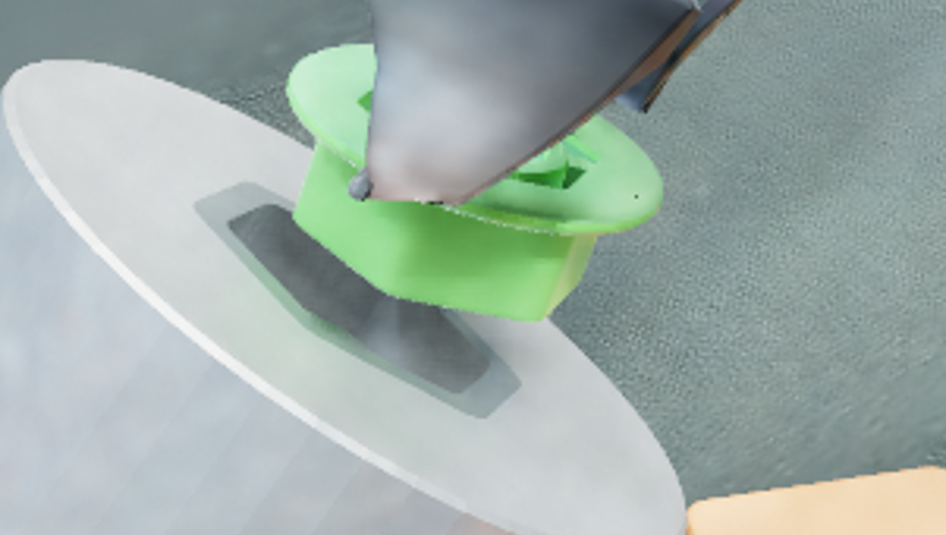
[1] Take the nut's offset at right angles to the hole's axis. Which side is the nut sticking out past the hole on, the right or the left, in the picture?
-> right

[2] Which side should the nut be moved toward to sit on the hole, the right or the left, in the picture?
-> left

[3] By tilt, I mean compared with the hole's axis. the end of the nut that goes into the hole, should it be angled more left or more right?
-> left

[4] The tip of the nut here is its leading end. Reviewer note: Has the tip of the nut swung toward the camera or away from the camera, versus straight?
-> The tip has swung 8° away from the camera.

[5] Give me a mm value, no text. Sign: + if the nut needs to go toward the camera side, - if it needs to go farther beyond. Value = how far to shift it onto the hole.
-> 5.6

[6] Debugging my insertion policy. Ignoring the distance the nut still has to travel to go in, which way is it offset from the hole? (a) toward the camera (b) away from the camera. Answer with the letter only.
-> b

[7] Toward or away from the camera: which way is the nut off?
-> Away from the camera
